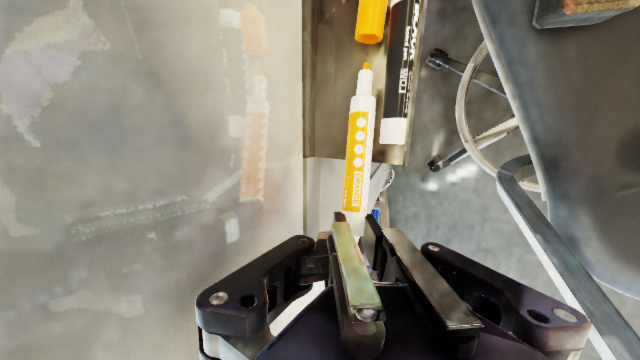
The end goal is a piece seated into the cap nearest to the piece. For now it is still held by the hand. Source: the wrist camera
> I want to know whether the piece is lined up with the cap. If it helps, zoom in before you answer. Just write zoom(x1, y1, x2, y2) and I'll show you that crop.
zoom(310, 0, 410, 100)
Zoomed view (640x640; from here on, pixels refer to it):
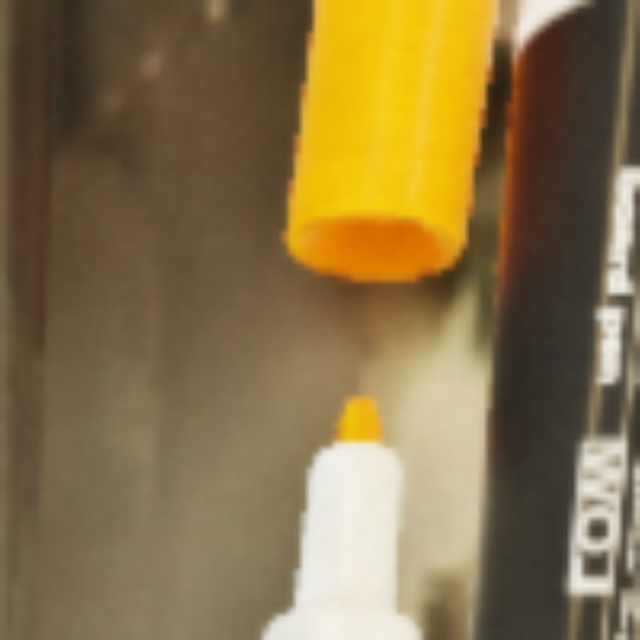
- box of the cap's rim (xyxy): [305, 219, 441, 274]
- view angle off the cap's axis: 70.2°
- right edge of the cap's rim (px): (443, 252)
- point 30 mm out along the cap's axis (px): (330, 558)
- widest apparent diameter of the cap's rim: 137 px
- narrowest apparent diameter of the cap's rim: 55 px
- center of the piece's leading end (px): (361, 401)
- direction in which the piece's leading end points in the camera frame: [0.09, -1.00, 0.02]
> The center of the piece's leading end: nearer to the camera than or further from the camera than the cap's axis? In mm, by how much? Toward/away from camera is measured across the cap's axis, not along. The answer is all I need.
5 mm further
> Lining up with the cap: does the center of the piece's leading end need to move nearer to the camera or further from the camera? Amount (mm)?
5 mm nearer
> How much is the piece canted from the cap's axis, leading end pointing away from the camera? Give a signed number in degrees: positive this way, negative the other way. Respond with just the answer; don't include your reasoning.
13.0
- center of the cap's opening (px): (372, 248)
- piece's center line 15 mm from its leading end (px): (350, 540)
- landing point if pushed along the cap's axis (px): (380, 266)
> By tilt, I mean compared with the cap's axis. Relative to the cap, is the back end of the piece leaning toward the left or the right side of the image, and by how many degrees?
Toward the right side, 3.0 degrees
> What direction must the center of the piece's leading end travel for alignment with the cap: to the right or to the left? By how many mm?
1 mm left
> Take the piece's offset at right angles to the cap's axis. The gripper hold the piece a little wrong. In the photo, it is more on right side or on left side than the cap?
Right side
